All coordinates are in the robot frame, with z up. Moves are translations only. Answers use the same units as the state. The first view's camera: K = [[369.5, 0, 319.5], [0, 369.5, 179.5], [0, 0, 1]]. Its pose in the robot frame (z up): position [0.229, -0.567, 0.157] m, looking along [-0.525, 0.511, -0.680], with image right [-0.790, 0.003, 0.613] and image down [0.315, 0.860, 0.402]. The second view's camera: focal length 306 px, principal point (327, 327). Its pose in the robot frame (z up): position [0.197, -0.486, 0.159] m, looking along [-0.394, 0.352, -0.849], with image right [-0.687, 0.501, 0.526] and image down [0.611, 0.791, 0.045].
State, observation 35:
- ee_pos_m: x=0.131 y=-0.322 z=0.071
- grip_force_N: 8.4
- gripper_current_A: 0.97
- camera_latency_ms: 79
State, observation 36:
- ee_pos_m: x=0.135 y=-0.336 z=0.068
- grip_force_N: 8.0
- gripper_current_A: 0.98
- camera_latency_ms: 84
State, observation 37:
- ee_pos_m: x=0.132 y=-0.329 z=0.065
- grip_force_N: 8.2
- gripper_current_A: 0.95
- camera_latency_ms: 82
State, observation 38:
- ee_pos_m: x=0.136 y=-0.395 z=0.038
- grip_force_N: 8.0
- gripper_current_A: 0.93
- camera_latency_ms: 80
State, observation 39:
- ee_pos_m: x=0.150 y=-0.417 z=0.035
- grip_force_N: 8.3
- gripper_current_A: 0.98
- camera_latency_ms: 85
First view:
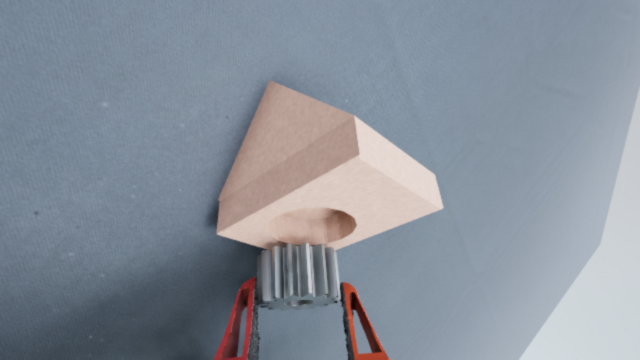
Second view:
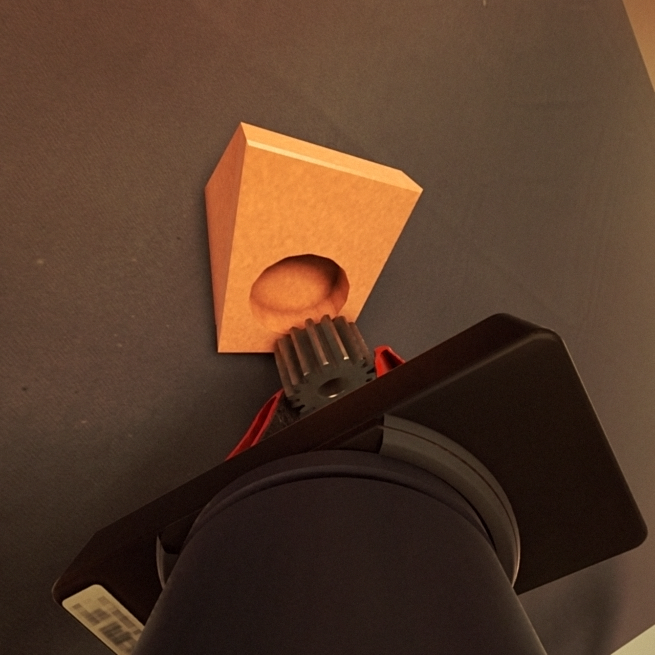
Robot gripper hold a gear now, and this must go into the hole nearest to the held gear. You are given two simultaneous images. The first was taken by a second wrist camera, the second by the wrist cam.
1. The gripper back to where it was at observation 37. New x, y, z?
x=0.132 y=-0.329 z=0.065

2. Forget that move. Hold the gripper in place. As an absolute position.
x=0.150 y=-0.417 z=0.035
